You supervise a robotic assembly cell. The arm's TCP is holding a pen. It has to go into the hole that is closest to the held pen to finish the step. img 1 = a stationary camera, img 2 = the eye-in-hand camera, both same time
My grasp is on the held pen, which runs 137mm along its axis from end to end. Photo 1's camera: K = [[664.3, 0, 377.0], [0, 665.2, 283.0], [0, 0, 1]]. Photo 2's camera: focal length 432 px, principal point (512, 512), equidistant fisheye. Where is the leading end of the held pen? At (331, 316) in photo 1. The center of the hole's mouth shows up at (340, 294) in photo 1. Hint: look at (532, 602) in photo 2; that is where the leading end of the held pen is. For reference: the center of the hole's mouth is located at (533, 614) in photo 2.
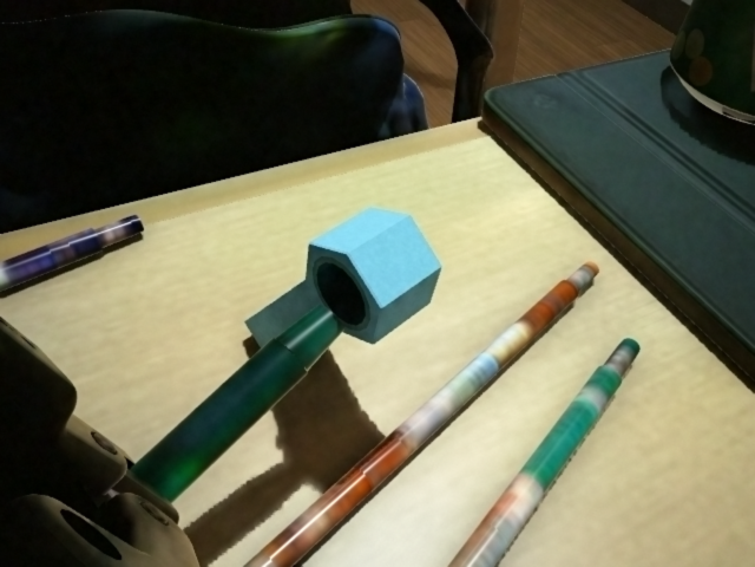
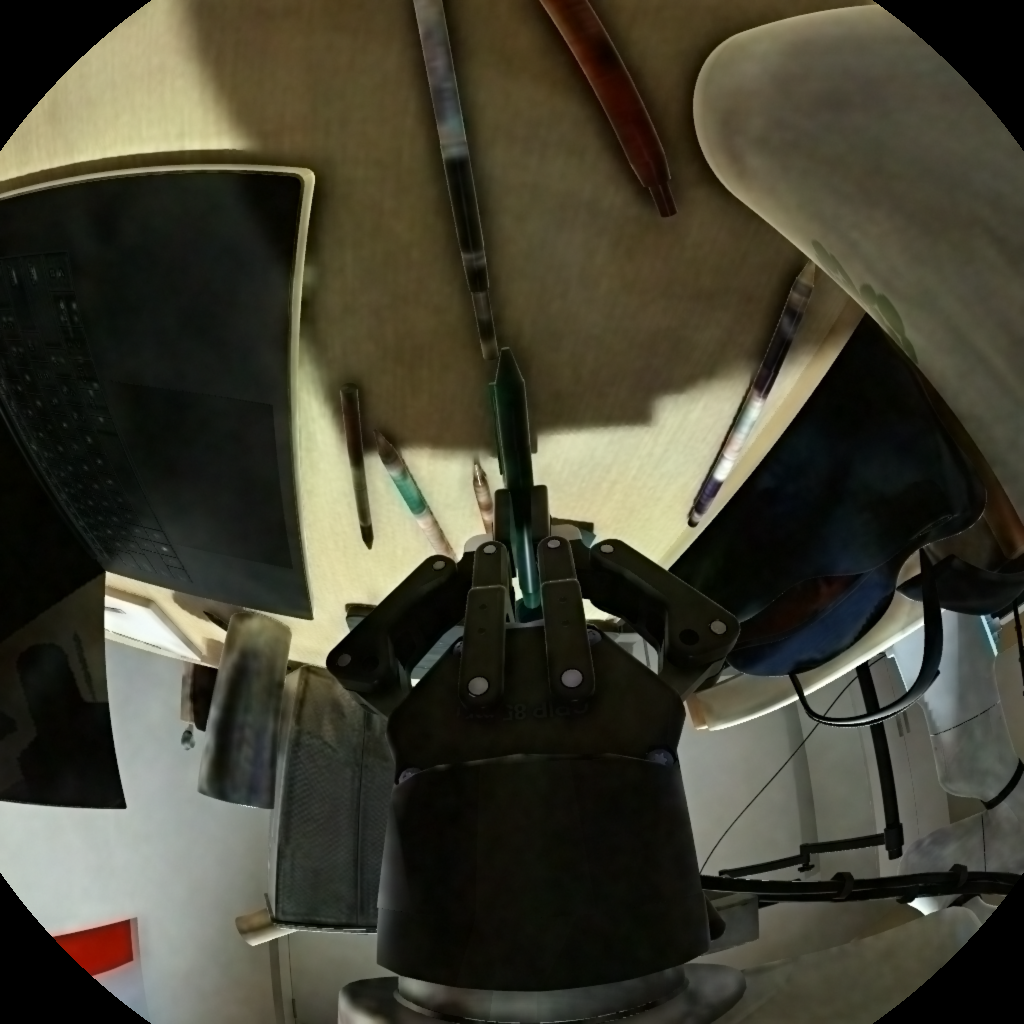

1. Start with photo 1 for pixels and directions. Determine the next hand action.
Tilt the pen's back end 9.1 degrees toward the top of the picture and 14.7 degrees nearer to the camera, pivoting on its leading end. Shift the pen 3.3 mm toward the top of the picture and 5.2 mm nearer to the camera. Then push it straight in.
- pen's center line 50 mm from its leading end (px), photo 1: (169, 468)
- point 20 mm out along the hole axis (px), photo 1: (274, 337)
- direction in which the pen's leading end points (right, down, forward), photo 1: [0.70, -0.65, 0.29]
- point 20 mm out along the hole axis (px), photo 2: (531, 599)
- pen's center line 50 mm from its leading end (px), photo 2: (525, 531)
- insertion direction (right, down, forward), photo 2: [0.09, 0.60, 0.80]
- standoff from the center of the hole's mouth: 2.6 mm
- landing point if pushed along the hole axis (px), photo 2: (532, 604)
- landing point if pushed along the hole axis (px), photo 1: (339, 311)
